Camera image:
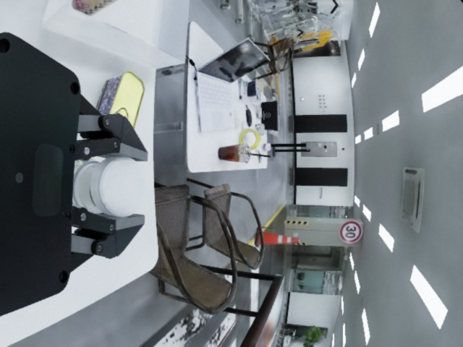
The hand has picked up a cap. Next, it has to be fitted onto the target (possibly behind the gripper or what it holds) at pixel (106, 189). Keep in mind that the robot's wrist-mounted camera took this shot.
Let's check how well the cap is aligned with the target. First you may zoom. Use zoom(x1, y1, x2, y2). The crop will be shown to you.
zoom(40, 140, 140, 240)
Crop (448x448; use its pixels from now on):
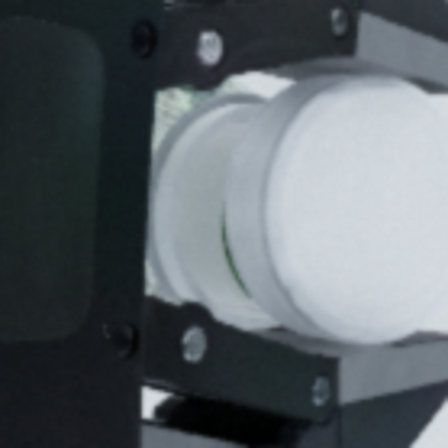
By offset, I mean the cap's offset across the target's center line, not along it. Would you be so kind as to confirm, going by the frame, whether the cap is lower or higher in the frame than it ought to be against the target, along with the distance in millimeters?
Higher, 2.6 mm
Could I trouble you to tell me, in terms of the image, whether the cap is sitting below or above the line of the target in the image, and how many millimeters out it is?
Above, 2.6 mm
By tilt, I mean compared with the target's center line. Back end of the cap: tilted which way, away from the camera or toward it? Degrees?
Toward the camera, 8°
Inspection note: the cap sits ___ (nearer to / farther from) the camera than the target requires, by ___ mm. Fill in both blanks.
Nearer to, 6.6 mm
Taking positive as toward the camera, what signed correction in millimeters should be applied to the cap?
-6.6 mm
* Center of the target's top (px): (296, 220)
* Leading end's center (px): (336, 207)
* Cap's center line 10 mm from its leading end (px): (372, 209)
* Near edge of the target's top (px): (212, 214)
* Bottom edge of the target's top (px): (292, 327)
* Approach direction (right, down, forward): [-0.93, -0.01, 0.36]
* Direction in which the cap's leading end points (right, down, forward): [-0.87, 0.00, 0.49]
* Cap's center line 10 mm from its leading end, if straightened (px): (380, 210)
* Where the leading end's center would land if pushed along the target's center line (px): (267, 202)
